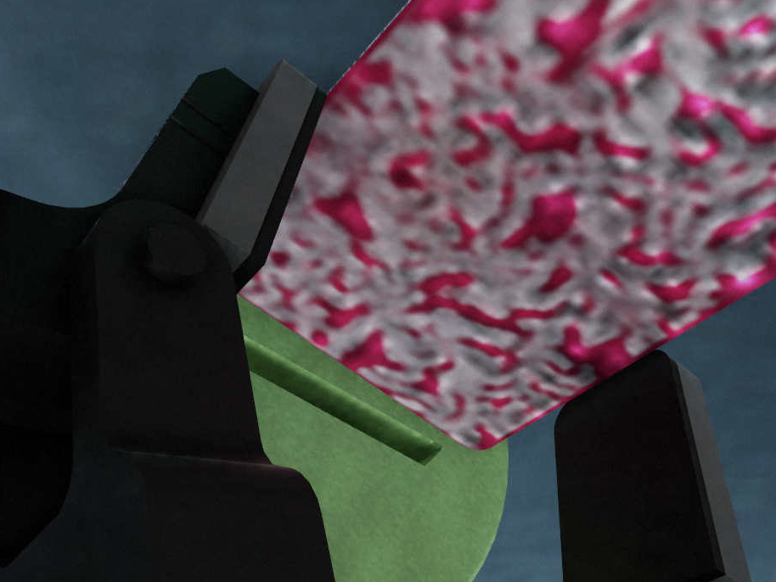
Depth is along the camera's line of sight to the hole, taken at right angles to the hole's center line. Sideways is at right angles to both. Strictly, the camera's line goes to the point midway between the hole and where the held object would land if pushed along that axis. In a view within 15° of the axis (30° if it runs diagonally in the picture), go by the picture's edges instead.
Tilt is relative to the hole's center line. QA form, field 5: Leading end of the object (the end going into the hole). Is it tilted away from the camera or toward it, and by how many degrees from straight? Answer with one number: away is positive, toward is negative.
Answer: -13°
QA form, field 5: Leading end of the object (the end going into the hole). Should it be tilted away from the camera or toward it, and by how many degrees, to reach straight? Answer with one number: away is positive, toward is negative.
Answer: 13°
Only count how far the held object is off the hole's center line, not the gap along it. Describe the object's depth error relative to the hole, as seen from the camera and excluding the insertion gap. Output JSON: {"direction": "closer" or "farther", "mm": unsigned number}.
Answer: {"direction": "closer", "mm": 12.5}
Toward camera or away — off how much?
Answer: 12.5 mm toward the camera.
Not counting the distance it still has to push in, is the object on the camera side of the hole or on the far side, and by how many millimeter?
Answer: On the camera side, 12.5 mm.
